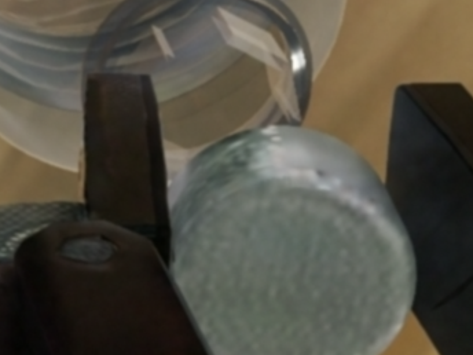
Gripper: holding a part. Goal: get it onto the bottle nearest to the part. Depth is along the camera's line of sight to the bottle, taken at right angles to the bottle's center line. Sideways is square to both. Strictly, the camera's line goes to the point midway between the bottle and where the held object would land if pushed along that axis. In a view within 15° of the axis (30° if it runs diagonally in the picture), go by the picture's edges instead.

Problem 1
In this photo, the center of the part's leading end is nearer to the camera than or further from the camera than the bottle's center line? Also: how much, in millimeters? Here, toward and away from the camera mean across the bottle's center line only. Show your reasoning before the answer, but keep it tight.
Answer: Leading end at (273, 232), bottle at (216, 115)
Gap along the axis ≈ 20.9 mm
Pushed straight on, it lands at (224, 135)
Its miss has a component of 21.6 px further from the camera
Scale that way ≈ 7.23 px/mm
Offset = 21.6 / 7.23 = 3.0 mm
Final answer: further, 3.0 mm

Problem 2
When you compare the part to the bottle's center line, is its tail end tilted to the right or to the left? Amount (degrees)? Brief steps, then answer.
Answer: Leading end at (273, 232)
10 mm back along its center line: (292, 290)
If it were straight, that would be at (302, 287)
The difference has a component of 9.9 px to the left
At about 9.92 px/mm, that's 9.9 / 9.92 = 1.0 mm
Its tail end leans asin(1.0 / 10) = 6° that way, so its leading end points to the right
Final answer: left, 6 degrees

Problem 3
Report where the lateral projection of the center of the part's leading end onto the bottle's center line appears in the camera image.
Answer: (265, 210)
